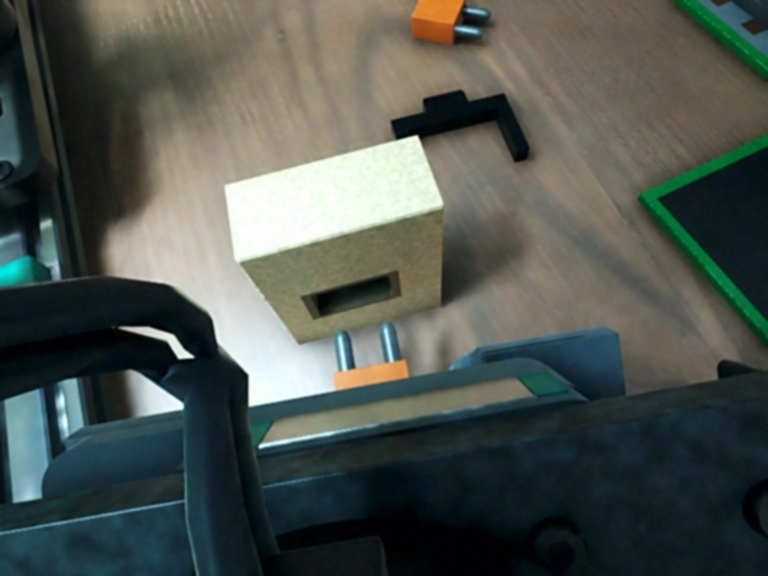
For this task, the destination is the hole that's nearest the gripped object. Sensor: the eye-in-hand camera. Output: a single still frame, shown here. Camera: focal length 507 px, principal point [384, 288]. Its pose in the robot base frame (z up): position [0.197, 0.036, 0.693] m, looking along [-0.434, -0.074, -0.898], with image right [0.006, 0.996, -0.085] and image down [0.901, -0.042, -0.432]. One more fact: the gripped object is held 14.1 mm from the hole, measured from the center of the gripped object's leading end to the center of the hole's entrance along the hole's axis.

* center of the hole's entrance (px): [353, 296]
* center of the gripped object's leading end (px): [363, 327]
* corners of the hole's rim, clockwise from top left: [310, 296], [389, 275], [393, 296], [320, 315]
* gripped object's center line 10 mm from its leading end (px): [368, 357]
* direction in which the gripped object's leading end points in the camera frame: [-0.18, -0.91, 0.38]
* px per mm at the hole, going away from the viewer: 1.3
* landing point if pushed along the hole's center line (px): [353, 288]
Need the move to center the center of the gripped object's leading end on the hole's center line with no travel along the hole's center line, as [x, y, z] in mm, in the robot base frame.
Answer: [0.2, -0.8, -5.4]
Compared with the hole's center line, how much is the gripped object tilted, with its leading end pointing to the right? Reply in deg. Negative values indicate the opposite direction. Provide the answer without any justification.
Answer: 4
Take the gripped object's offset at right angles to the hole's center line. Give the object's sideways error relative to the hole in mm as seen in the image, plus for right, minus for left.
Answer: +0.6 mm
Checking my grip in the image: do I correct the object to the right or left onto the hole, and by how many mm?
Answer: Left, 0.6 mm
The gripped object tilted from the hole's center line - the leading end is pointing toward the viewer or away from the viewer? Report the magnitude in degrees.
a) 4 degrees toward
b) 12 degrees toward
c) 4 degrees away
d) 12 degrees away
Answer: a
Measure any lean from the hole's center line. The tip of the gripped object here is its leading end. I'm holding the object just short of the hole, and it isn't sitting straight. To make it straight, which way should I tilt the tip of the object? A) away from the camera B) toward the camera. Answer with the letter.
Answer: A
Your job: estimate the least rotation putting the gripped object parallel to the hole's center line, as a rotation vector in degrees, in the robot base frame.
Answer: [1, -3, 4]
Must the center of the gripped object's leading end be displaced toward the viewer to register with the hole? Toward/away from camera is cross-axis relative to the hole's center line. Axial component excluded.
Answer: no
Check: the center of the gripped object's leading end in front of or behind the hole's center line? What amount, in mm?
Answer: 5.5 mm in front
